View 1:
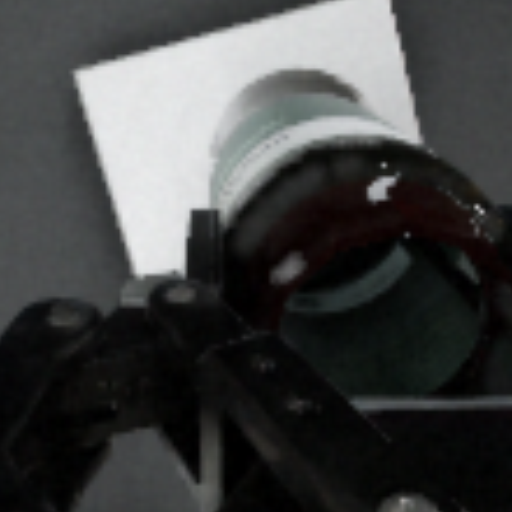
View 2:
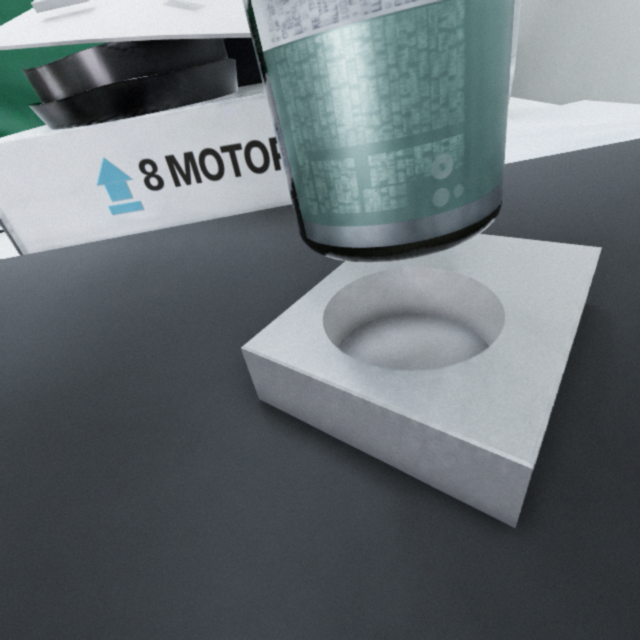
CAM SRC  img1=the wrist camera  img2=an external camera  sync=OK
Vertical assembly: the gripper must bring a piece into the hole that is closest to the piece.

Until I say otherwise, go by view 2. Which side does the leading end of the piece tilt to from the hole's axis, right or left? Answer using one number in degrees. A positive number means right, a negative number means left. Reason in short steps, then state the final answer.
Leading end at [395, 223]
50 mm back along its center line: [377, 41]
If it were straight, that would be at [387, 39]
The difference has a component of 10.3 px left
At about 3.96 px/mm, that's 10.3 / 3.96 = 2.6 mm
Its back end leans asin(2.6 / 50) = 3° that way, so its leading end points right
Answer: +3
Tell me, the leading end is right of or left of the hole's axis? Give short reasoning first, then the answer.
Leading end at [395, 223], hole at [408, 309]
Gap along the axis ≈ 32.2 mm
Pushed straight in, it lands at [398, 303]
Its miss has a component of 9.7 px left
Scale that way ≈ 2.71 px/mm
Offset = 9.7 / 2.71 = 3.6 mm
Answer: left
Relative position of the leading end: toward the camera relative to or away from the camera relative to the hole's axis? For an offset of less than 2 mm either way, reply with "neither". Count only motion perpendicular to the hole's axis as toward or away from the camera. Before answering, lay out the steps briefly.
Leading end at [395, 223], hole at [408, 309]
Gap along the axis ≈ 32.2 mm
Pushed straight in, it lands at [398, 303]
Its miss has a component of 6.5 px away from the camera
Scale that way ≈ 1.5 px/mm
Offset = 6.5 / 1.5 = 4.3 mm
Answer: away
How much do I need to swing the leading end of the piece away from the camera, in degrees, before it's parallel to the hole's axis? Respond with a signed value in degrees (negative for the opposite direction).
+1
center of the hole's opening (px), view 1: [298, 156]
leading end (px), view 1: [306, 188]
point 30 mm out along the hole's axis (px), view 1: [308, 170]
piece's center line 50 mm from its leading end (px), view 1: [333, 238]
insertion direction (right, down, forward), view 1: [0.00, -0.17, 0.98]
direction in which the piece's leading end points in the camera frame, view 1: [-0.01, -0.23, 0.97]
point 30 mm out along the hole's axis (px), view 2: [406, 234]
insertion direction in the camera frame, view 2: [0.15, 0.80, 0.57]
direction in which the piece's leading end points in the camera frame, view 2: [0.20, 0.81, 0.54]
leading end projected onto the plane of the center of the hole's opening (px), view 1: [295, 170]
